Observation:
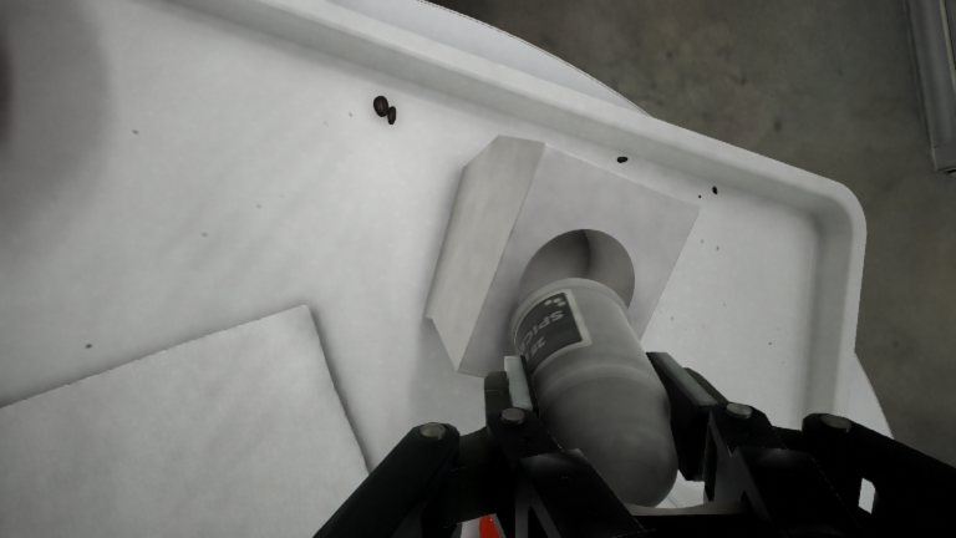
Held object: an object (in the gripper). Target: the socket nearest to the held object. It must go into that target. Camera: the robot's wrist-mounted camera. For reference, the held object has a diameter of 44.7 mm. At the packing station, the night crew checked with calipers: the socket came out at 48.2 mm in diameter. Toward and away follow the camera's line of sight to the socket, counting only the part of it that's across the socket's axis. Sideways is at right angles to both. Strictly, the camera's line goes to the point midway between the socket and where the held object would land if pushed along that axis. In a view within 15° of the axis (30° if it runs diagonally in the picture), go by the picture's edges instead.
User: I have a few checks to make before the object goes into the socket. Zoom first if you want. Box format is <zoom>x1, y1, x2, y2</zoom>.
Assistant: <zoom>370, 138, 770, 538</zoom>
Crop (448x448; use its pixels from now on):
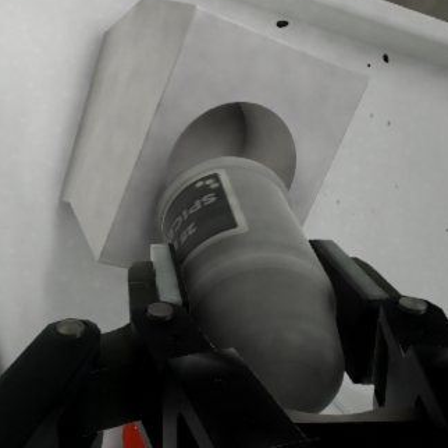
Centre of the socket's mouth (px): (232, 171)
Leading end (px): (222, 215)
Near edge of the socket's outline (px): (184, 129)
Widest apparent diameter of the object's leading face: 134 px
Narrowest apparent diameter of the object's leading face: 114 px
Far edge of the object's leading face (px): (265, 254)
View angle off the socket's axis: 33°
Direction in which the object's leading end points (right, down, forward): [-0.02, -0.40, 0.91]
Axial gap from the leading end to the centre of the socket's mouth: 7.6 mm
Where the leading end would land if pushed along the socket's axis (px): (212, 206)
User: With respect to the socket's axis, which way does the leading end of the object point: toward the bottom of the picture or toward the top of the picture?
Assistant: Up
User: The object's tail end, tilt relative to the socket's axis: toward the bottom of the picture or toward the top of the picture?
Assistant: Down
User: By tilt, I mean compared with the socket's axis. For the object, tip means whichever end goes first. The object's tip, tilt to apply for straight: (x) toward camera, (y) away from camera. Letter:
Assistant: x
